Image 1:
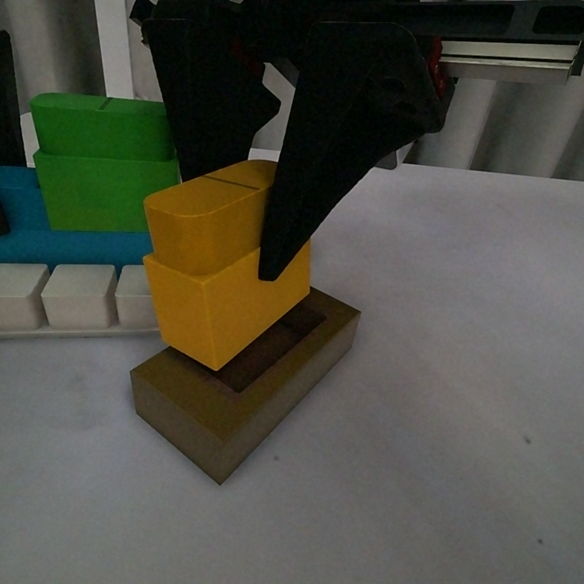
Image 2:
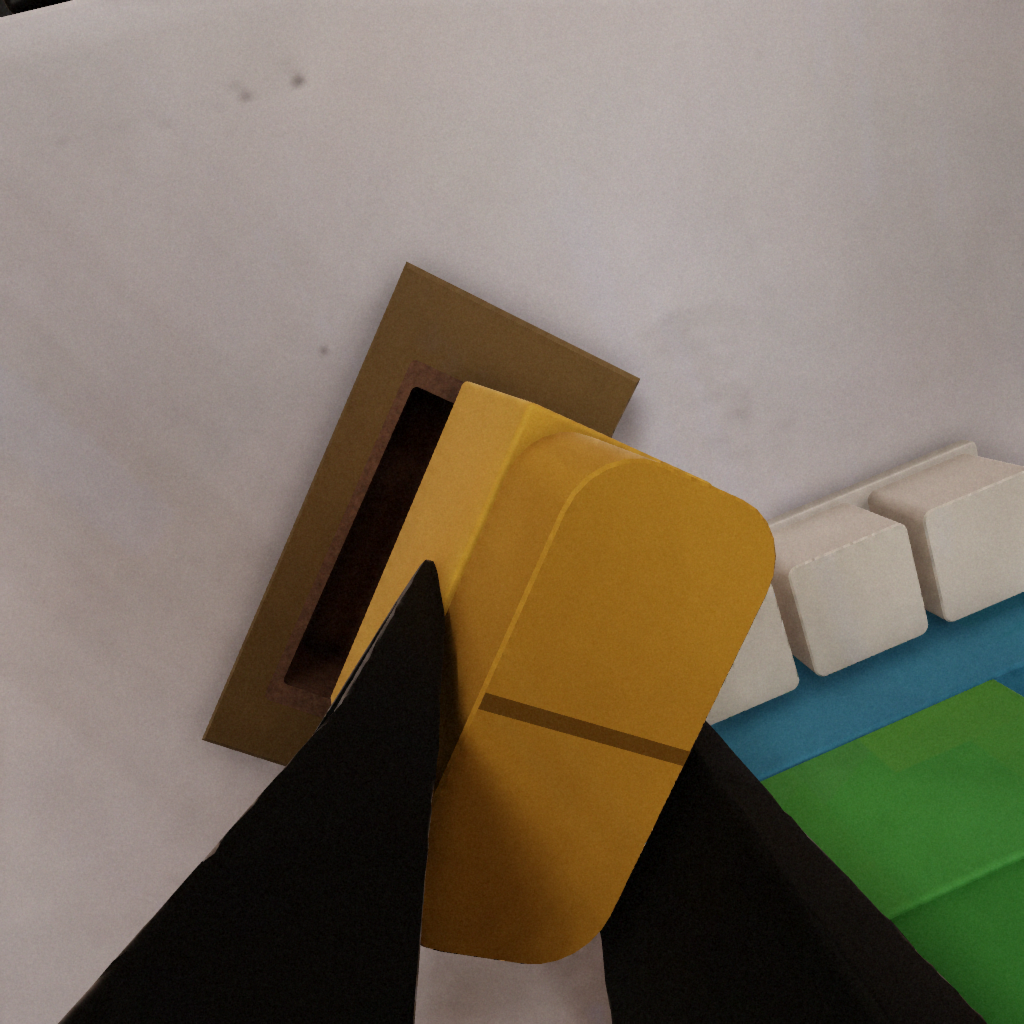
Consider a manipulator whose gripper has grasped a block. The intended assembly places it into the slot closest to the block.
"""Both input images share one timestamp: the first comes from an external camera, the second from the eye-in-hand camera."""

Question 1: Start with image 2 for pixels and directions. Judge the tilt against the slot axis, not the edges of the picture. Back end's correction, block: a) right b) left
b
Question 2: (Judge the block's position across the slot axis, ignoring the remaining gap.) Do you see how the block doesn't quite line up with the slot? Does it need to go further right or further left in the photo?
It needs to go further left.
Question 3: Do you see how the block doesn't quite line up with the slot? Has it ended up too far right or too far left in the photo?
It's ended up too far right.
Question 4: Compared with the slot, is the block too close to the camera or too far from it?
Too close
